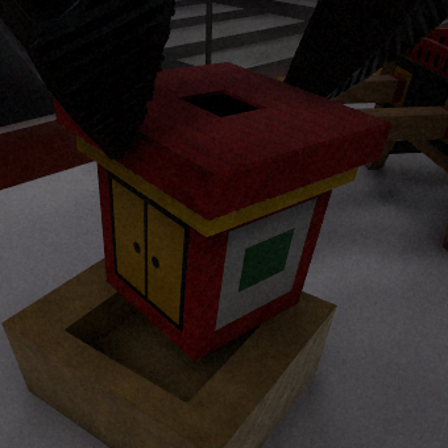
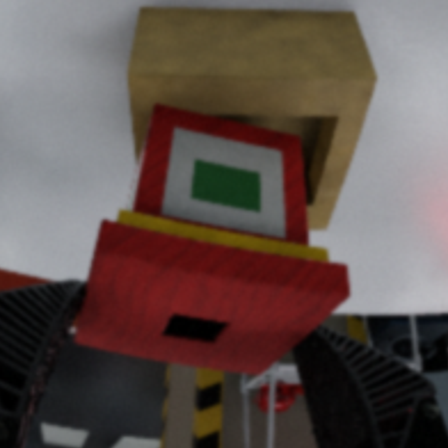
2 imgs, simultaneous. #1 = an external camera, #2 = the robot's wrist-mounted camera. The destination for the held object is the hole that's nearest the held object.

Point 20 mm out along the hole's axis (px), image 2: (257, 207)
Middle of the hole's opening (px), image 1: (172, 320)
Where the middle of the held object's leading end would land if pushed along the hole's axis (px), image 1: (202, 297)
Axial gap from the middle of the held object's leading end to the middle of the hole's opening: 2.3 mm
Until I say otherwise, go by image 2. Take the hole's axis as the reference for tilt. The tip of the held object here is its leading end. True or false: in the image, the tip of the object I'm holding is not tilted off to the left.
True
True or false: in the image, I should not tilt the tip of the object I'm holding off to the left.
False
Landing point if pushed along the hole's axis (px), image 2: (209, 162)
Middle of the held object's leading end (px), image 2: (209, 167)
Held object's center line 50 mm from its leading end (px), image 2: (199, 280)
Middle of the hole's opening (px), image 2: (255, 165)
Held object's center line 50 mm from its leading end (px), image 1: (215, 165)
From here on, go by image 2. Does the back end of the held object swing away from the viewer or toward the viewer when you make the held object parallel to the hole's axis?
Away
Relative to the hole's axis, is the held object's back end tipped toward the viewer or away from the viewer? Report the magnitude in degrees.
Toward, 2.5 degrees
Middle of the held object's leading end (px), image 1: (202, 292)
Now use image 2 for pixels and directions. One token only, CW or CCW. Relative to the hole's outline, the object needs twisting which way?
CCW
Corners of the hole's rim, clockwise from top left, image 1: (63, 330), (161, 260), (274, 311), (186, 403)
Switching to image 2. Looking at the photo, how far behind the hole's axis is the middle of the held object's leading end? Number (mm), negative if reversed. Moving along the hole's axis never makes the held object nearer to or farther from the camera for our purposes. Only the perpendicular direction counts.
-2.4
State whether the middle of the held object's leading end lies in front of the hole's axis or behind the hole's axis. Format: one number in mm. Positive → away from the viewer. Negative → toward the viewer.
-2.4
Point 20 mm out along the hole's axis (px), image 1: (170, 276)
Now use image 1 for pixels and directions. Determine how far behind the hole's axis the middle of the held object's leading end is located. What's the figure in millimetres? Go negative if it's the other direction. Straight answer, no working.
13.7
